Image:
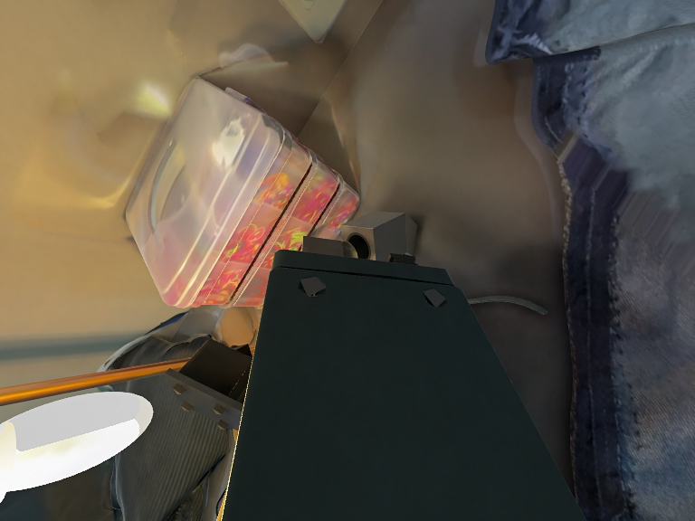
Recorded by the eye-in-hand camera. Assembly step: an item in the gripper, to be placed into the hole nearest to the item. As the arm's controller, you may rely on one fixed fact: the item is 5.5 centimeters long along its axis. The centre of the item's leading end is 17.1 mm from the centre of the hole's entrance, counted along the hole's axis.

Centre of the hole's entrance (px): (358, 248)
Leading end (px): (347, 254)
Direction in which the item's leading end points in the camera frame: [0.66, -0.38, 0.64]
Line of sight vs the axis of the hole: 45.4°
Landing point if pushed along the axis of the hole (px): (362, 246)

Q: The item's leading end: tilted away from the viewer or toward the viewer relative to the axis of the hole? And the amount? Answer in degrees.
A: Toward, 1.3°

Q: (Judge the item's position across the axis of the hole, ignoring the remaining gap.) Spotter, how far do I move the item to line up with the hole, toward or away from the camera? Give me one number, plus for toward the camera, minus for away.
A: -5 mm
